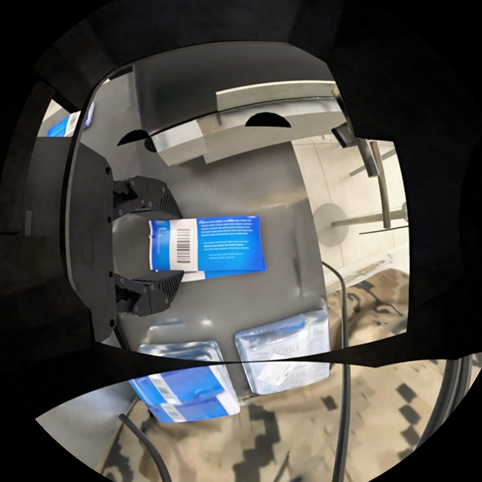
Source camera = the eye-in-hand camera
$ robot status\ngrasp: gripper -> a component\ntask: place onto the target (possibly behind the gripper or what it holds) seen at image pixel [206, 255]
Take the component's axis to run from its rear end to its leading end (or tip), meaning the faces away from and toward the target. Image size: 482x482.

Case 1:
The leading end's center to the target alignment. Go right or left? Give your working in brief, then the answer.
Leading end at (201, 247), target at (206, 255)
Gap along the axis ≈ 4.3 mm
Pushed straight on, it lands at (202, 247)
Its miss has a component of 4.2 px left
Scale that way ≈ 0.9 px/mm
Offset = 4.2 / 0.9 = 4.7 mm
=> right

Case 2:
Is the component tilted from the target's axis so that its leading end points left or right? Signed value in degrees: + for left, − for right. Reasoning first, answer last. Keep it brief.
Leading end at (201, 247)
10 mm back along its center line: (199, 248)
If it were straight, that would be at (200, 248)
The difference has a component of 0.8 px left
At about 0.96 px/mm, that's 0.8 / 0.96 = 0.8 mm
Its rear end leans asin(0.8 / 10) = 5° that way, so its leading end points right
=> -5

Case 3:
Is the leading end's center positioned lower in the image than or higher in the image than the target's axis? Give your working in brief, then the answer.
Leading end at (201, 247), target at (206, 255)
Gap along the axis ≈ 4.3 mm
Pushed straight on, it lands at (202, 247)
Its miss has a component of 7.4 px up in the image
Scale that way ≈ 0.91 px/mm
Offset = 7.4 / 0.91 = 8.1 mm
=> higher
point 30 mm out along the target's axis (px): (202, 257)
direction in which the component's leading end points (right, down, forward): [0.03, 0.00, 1.00]
